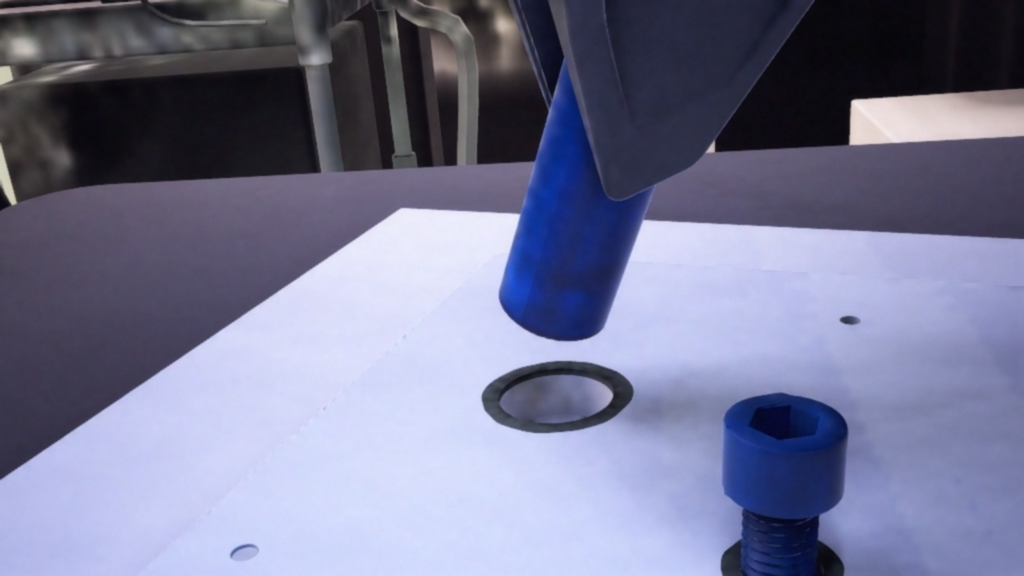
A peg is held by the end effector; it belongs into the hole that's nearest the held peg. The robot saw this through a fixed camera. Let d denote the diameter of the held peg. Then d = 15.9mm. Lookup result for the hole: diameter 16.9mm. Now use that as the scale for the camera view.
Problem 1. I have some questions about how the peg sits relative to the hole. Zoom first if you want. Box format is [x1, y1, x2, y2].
[400, 60, 810, 470]
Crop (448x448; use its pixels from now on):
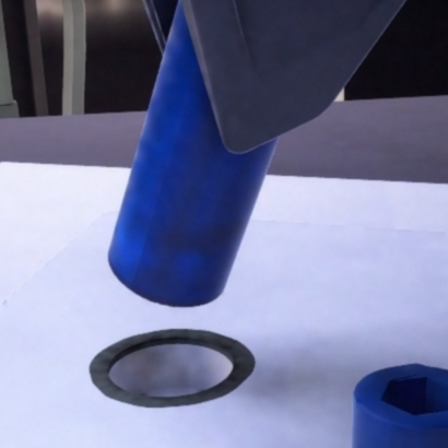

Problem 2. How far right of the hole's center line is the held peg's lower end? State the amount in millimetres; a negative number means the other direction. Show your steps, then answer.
Bottom at (166, 269), hole at (170, 365)
Gap along the axis ≈ 14.1 mm
Pushed straight in, it lands at (173, 365)
Its miss has a component of 3.0 px right
Scale that way ≈ 7.4 px/mm
Offset = 3.0 / 7.4 = 0.4 mm
=> +0.4

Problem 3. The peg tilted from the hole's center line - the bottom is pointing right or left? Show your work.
Bottom at (166, 269)
20 mm back along its center line: (207, 142)
If it were straight, that would be at (155, 122)
The difference has a component of 49.4 px right
At about 8.18 px/mm, that's 49.4 / 8.18 = 6.0 mm
Its back end leans asin(6.0 / 20) = 17° that way, so its bottom points left
=> left

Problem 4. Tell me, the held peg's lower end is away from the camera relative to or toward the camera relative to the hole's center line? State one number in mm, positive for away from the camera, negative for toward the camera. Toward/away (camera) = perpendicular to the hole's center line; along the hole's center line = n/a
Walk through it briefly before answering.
Bottom at (166, 269), hole at (170, 365)
Gap along the axis ≈ 14.1 mm
Pushed straight in, it lands at (173, 365)
Its miss has a component of 0.1 px toward the camera
Scale that way ≈ 3.48 px/mm
Offset = 0.1 / 3.48 = 0.0 mm
=> 0.0

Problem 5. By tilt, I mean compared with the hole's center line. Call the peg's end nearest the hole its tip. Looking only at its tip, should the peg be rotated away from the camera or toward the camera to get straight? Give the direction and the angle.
Toward the camera, 15°

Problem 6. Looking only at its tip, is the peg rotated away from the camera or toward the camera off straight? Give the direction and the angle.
Away from the camera, 15°
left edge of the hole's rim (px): (107, 370)
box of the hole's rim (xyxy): [108, 337, 233, 396]
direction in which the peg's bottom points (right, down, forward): [-0.23, 0.78, 0.58]
